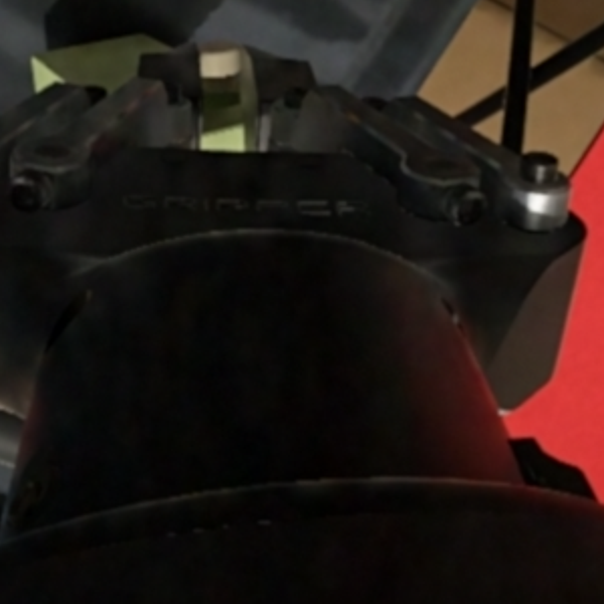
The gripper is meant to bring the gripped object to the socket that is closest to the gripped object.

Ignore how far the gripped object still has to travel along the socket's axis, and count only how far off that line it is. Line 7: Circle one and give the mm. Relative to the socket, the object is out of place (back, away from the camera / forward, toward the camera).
Forward, toward the camera, 3.7 mm
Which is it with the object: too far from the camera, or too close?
Too close to the camera, 3.7 mm.
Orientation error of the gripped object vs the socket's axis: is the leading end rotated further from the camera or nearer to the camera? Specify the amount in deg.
1 degree further
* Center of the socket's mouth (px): [220, 99]
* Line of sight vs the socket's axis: 72 degrees
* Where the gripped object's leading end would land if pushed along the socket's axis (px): [220, 104]
